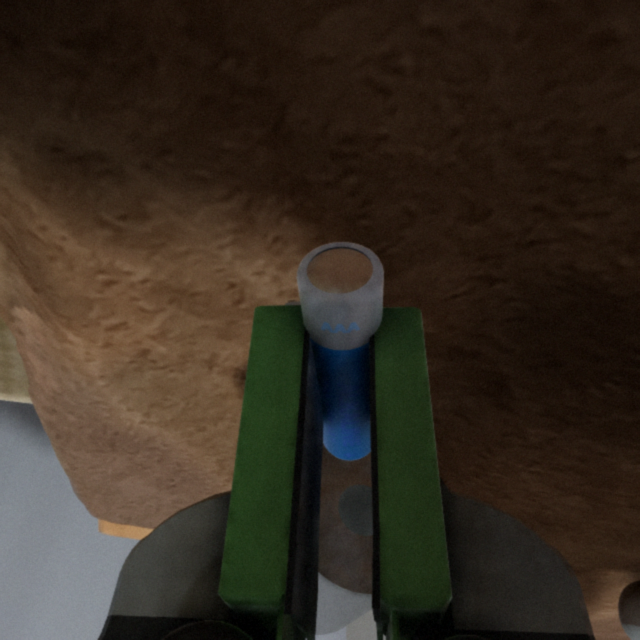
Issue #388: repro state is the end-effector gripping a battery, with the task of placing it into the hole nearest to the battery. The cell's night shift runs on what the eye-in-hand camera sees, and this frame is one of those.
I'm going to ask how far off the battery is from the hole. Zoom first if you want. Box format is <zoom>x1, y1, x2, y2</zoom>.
<zoom>190, 280, 500, 590</zoom>
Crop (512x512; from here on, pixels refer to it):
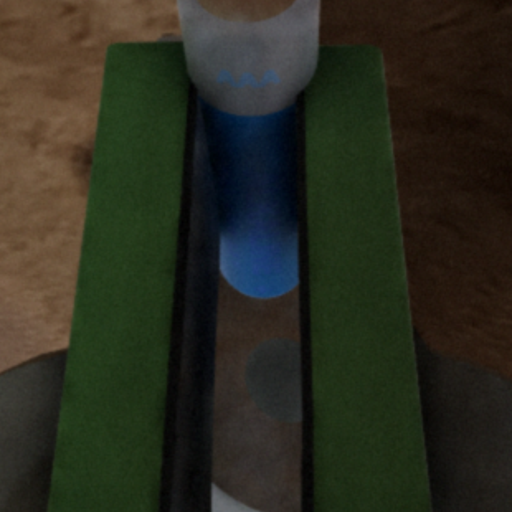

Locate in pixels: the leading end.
(264, 260)

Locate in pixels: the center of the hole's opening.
(285, 378)

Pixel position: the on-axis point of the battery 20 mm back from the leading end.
(258, 165)

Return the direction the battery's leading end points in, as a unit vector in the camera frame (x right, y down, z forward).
[0.07, 0.63, 0.77]

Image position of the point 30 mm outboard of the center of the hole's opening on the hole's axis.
(370, 277)

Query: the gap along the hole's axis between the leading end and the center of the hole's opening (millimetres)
22.7

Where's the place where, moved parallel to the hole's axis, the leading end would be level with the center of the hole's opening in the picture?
(216, 339)

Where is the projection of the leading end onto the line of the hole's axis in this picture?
(346, 306)

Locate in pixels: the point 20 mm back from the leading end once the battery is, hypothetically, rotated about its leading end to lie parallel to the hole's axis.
(323, 163)

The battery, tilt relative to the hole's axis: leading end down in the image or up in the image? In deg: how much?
2° up

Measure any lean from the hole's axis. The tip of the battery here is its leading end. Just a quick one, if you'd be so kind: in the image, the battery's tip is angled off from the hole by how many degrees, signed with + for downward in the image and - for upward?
-2°

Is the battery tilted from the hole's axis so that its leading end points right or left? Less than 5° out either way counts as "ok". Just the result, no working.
right

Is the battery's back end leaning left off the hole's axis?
yes

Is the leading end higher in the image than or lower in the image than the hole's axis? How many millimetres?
4.5 mm higher

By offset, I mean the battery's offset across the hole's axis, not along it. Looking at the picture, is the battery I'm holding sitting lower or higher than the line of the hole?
higher

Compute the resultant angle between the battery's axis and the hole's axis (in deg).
18
